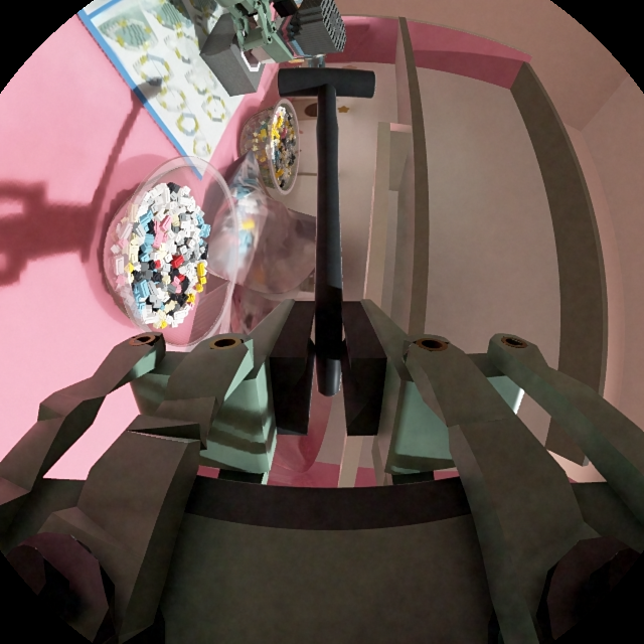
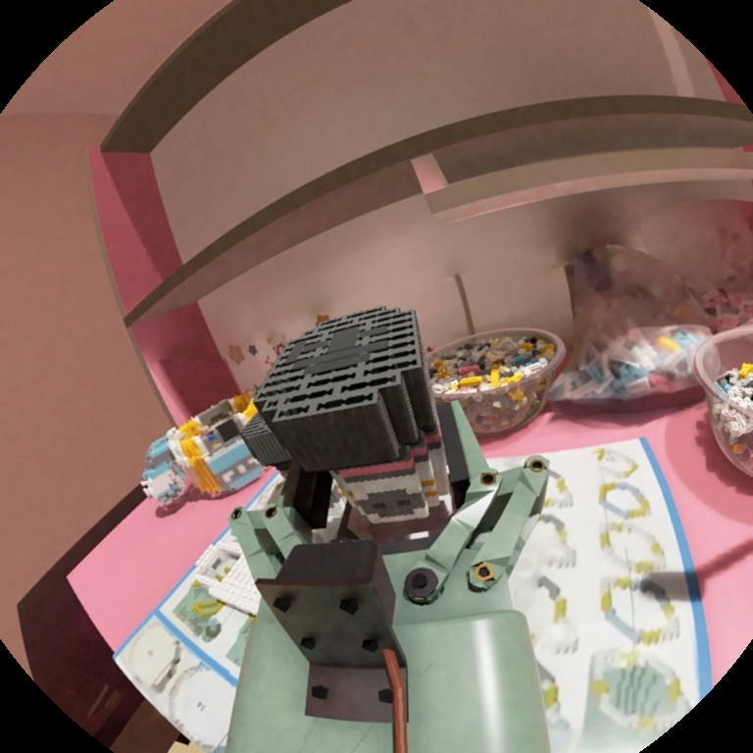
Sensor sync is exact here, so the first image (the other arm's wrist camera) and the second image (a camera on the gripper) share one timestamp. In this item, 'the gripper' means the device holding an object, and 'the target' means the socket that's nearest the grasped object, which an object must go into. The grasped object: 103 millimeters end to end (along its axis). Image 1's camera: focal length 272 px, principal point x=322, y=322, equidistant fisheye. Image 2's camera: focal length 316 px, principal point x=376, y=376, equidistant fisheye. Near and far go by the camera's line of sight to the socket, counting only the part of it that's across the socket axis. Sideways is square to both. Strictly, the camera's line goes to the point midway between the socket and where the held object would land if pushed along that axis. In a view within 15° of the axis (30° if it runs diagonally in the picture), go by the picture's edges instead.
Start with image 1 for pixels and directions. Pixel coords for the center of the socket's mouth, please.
x=252, y=46
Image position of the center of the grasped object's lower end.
x=261, y=45
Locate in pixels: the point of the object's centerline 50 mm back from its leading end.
x=296, y=36
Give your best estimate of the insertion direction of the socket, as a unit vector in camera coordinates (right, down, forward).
[-0.99, -0.12, 0.13]
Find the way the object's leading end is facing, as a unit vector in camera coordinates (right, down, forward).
[-0.92, -0.21, 0.32]
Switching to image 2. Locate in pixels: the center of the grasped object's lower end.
x=400, y=485
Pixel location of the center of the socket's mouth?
x=406, y=500
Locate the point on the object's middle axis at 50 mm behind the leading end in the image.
x=378, y=429
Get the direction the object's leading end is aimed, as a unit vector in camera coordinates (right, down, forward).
[0.28, 0.81, 0.52]
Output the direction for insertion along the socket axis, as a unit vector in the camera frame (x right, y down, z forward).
[0.33, 0.89, 0.32]
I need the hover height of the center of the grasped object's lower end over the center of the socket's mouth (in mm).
12.3 mm
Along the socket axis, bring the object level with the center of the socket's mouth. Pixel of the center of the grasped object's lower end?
x=406, y=499
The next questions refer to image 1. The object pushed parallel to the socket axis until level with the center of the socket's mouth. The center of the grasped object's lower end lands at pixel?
x=253, y=46
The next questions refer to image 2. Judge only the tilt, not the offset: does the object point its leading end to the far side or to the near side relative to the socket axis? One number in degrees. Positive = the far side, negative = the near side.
+13.0
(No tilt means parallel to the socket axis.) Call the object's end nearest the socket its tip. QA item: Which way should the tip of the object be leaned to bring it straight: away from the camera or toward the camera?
The tip should be leaned 13.0° toward the camera.
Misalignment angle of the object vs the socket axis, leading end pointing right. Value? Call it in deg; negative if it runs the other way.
-0.4
